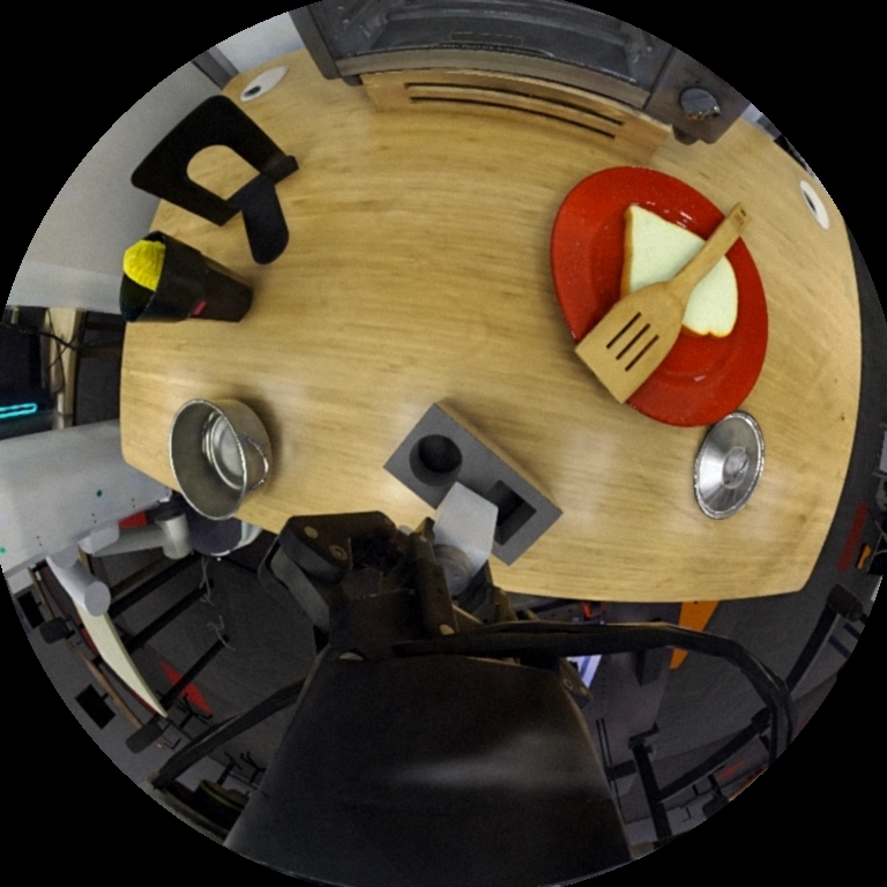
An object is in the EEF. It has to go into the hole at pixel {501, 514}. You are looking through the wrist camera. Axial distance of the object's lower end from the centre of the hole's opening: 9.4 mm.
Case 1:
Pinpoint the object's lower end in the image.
(464,511)

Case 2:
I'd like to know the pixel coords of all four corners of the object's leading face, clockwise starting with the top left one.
(456,480), (498,507), (471,539), (432,515)

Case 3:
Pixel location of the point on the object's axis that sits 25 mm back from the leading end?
(457,532)

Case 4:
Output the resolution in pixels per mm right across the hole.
1.4

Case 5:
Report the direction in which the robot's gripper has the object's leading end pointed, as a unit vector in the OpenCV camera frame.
[0.23, -0.33, 0.92]

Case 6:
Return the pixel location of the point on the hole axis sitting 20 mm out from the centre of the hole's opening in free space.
(503,526)

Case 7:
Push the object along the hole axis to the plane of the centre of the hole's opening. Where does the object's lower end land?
(465,506)

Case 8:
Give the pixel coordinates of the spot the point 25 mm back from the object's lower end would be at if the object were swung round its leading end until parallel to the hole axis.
(462,527)

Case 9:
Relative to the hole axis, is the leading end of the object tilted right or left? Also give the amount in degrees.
Right, 8 degrees

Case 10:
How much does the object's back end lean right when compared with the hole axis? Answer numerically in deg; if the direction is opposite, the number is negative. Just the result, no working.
-8

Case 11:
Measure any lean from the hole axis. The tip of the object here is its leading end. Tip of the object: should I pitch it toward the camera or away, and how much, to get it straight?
Away, 9°

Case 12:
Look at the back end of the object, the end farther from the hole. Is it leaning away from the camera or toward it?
Away

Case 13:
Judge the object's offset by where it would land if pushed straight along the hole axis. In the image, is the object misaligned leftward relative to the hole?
Yes

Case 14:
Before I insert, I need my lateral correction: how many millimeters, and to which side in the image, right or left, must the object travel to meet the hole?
25.8 mm, right

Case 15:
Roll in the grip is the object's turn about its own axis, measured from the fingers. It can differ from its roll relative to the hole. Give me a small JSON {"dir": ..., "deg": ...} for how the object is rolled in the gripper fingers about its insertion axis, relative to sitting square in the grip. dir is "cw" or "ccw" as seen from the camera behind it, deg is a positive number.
{"dir": "ccw", "deg": 7}

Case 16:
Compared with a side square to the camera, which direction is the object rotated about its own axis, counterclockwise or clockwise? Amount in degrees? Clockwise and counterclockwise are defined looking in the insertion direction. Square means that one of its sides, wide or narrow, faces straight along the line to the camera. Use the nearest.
Clockwise, 16 degrees

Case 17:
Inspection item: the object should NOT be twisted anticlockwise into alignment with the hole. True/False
True

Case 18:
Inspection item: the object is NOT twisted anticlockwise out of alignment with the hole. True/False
False

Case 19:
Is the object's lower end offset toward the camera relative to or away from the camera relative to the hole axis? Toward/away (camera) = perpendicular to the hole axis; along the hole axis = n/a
Toward

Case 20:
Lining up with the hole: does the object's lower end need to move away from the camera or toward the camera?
Away

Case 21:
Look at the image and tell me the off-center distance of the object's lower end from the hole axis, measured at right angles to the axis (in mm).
26.8 mm
